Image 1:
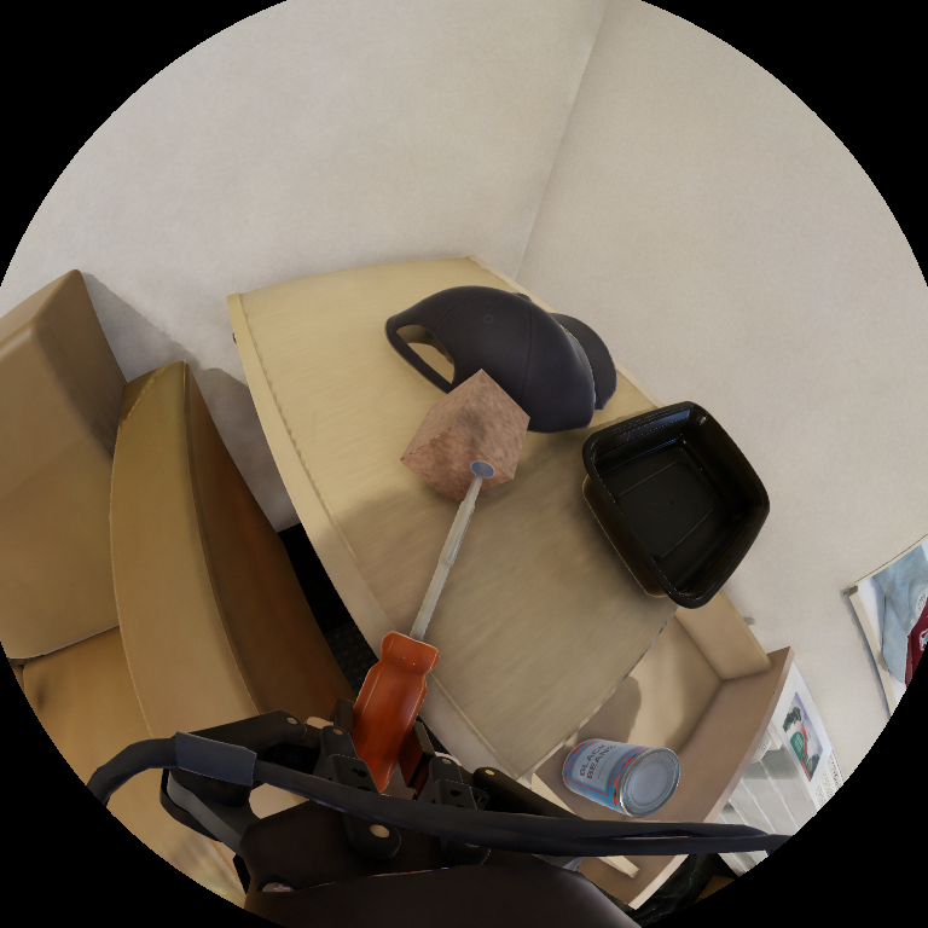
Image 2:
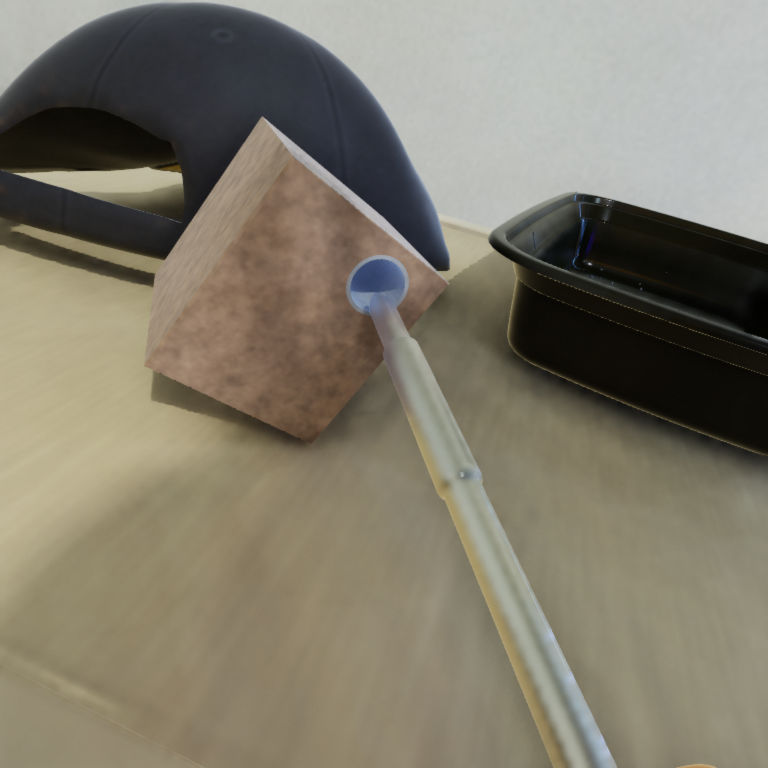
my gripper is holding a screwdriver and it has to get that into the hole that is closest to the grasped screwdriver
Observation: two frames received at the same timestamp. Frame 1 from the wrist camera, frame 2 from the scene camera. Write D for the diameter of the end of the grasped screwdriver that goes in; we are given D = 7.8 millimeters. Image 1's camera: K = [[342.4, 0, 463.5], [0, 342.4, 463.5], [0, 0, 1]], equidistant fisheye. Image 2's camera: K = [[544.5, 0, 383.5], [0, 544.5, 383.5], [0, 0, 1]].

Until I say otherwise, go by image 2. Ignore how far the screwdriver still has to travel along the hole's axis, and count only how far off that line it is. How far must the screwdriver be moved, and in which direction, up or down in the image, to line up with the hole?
1.6 mm up
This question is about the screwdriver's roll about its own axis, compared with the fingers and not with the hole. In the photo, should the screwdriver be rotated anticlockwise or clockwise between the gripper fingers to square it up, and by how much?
It should be rotated 9° anticlockwise between the fingers.
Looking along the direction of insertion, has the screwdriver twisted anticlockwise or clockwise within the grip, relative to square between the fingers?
clockwise
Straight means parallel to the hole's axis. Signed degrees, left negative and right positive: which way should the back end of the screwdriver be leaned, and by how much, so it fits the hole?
+2°
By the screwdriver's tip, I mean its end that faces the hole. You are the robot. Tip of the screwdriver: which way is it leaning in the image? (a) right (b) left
a
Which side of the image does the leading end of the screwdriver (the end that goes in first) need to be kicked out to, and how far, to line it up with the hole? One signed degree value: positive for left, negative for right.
2°
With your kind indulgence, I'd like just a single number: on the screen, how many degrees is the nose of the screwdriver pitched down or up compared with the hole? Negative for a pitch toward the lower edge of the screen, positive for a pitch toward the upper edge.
+9°
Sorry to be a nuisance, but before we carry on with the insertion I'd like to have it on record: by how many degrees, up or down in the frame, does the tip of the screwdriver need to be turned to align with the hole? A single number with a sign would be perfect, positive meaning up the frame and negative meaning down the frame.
-9°
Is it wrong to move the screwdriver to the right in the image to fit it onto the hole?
No
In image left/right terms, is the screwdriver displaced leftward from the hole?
Yes
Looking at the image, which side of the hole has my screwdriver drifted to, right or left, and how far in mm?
Left, 0.8 mm
